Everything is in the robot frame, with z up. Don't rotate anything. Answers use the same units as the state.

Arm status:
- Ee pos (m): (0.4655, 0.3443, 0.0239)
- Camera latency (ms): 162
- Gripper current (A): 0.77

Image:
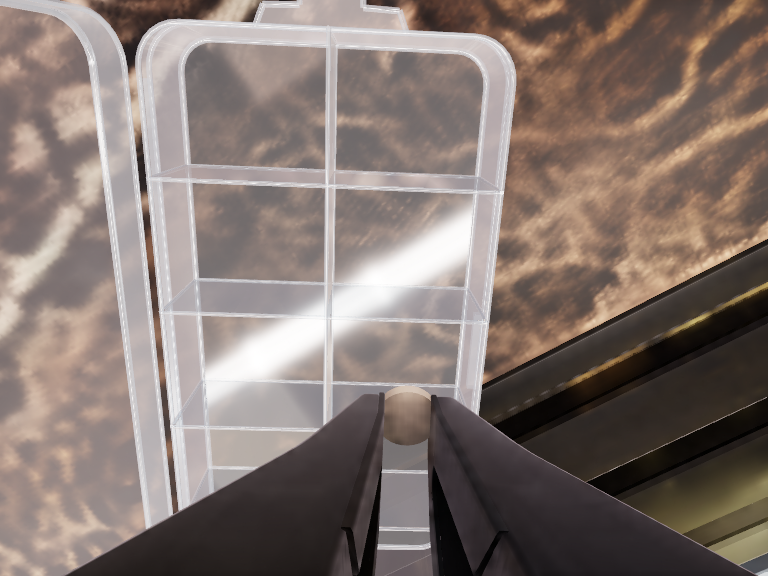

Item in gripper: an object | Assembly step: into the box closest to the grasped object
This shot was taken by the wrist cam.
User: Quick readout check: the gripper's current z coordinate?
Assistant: 0.0239 m

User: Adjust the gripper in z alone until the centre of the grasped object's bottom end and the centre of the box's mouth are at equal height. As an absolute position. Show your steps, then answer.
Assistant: Now at (0.4655, 0.3443, 0.0239)
Move by (0.0000, 0.0000, -0.0019)
x: 0.4655 + 0.0000 = 0.4655
y: 0.3443 + 0.0000 = 0.3443
z: 0.0239 - 0.0019 = 0.0220
Final answer: (0.4655, 0.3443, 0.0220)
